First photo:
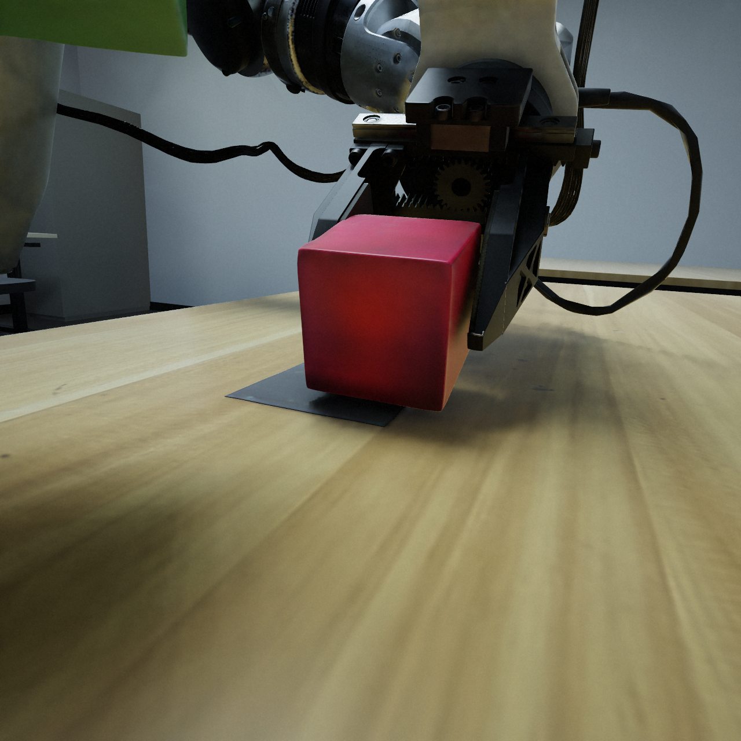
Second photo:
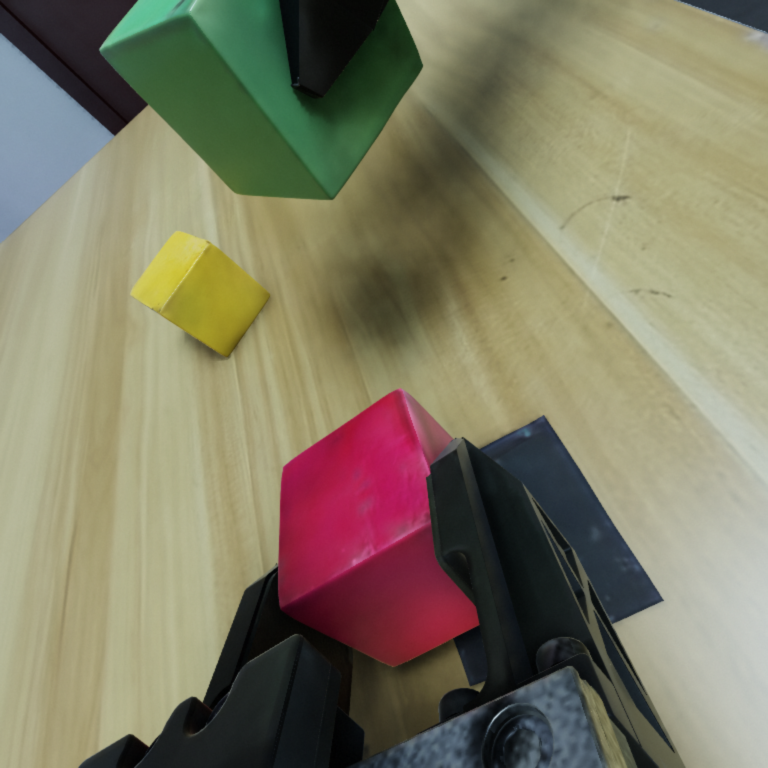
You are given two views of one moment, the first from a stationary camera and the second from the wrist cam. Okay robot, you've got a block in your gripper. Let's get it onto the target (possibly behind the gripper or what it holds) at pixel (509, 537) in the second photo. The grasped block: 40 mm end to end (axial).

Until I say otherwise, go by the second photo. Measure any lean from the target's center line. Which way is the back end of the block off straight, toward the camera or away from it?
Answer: Away from the camera, by 13°.
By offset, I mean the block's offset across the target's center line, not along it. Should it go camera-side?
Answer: Yes.
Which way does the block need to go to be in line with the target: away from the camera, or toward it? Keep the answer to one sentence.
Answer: It needs to go toward the camera.
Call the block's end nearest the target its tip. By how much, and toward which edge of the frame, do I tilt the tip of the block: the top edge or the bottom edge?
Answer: 8° toward the top edge
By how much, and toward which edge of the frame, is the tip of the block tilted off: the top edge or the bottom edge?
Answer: 8° toward the bottom edge
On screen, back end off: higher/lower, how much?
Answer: Higher, 8°
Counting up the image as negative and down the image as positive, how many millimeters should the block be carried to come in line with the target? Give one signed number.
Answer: -13 mm
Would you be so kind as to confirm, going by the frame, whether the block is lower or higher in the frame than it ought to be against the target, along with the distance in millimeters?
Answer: Lower, 13 mm
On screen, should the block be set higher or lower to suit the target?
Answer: higher
